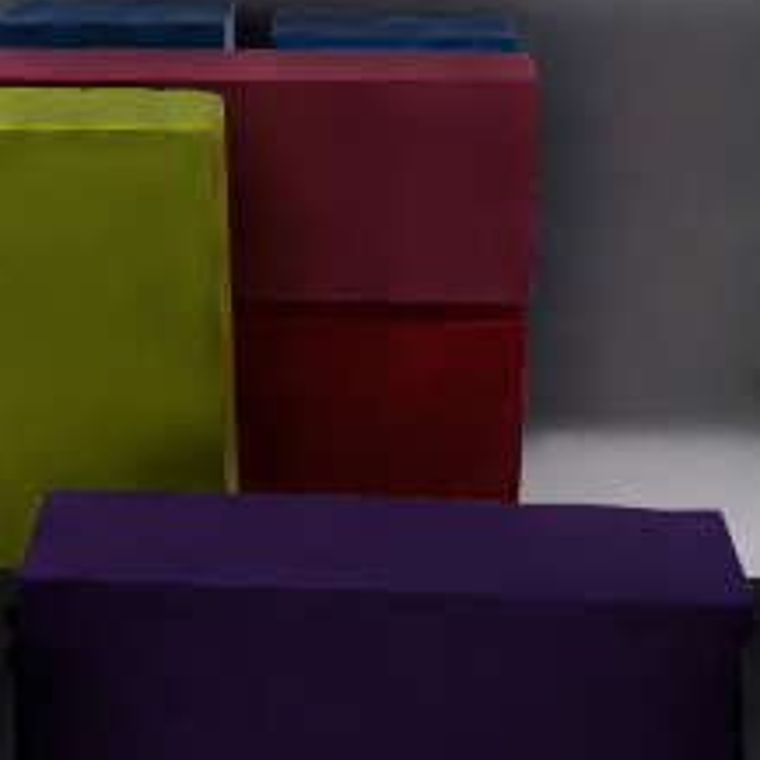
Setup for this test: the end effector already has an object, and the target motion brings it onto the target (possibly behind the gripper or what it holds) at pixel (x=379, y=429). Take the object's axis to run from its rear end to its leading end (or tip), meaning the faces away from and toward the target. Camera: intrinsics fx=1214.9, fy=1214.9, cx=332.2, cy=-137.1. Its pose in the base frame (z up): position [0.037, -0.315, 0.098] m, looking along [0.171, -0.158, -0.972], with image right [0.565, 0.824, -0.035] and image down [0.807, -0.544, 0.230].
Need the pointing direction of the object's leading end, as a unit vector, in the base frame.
[-0.06, 0.04, -1.00]
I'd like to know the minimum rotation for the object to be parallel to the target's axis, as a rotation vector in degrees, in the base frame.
[-2, -4, 0]
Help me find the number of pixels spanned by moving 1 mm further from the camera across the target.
10.8
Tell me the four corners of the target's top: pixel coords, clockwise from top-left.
(230, 318), (529, 322), (522, 537), (237, 531)
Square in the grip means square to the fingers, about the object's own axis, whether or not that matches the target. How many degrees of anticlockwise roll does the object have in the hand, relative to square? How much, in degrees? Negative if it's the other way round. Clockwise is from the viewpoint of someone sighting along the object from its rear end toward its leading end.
-2
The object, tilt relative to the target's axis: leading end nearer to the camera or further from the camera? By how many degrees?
nearer, 4 deg
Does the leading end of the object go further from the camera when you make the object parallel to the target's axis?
yes
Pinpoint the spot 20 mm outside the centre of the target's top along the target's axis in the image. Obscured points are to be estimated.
(380, 644)
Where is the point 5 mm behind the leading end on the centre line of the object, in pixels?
(377, 684)
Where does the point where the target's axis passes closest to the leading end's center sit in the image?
(380, 616)
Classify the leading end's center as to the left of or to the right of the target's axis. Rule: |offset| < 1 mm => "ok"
ok
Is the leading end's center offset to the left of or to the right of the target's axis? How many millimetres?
left, 0.2 mm
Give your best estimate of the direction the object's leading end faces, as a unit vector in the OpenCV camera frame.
[0.03, -0.30, 0.95]
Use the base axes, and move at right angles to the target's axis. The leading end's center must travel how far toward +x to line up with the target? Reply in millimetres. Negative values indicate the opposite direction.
0.4
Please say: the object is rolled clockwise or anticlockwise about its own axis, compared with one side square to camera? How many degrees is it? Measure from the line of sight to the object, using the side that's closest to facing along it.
clockwise, 1 deg
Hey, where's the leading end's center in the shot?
(377, 612)
